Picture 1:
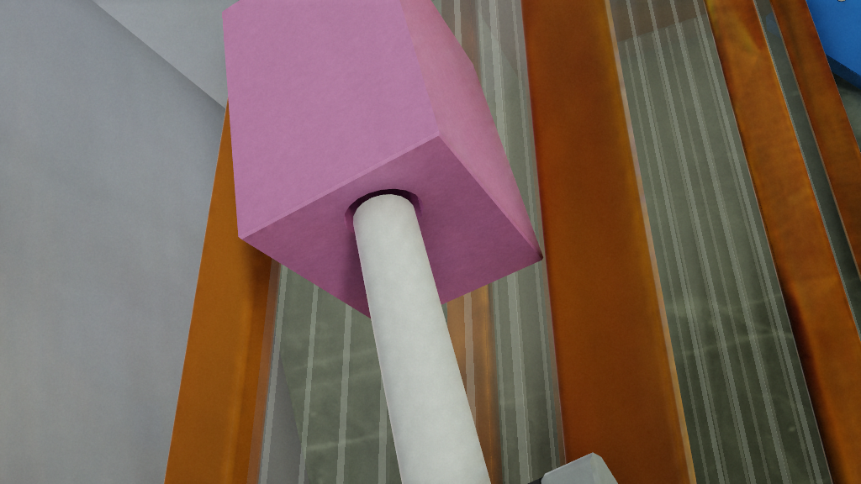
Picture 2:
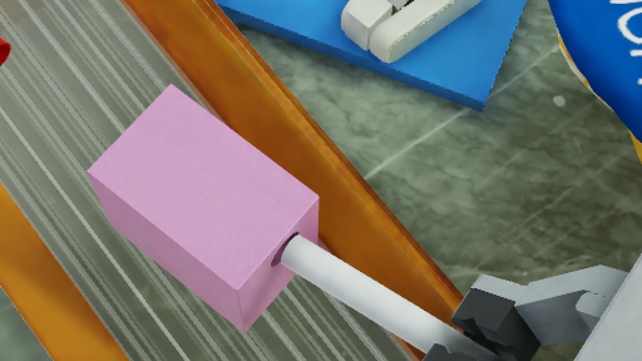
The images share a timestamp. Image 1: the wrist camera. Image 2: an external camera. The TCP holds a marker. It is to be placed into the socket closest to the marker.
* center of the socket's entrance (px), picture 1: [384, 214]
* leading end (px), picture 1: [384, 217]
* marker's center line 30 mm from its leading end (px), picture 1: [423, 386]
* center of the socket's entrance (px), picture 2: [284, 249]
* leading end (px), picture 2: [290, 249]
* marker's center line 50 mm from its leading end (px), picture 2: [442, 342]
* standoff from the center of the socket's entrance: 1.7 mm
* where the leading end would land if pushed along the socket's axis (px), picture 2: [286, 246]
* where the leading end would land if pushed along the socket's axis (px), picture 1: [382, 208]

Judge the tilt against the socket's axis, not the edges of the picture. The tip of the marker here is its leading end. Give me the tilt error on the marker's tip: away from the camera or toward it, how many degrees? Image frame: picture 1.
Away from the camera, 9.1°

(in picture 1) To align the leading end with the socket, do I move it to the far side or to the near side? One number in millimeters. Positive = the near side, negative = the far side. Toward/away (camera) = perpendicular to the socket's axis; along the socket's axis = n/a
-1.6
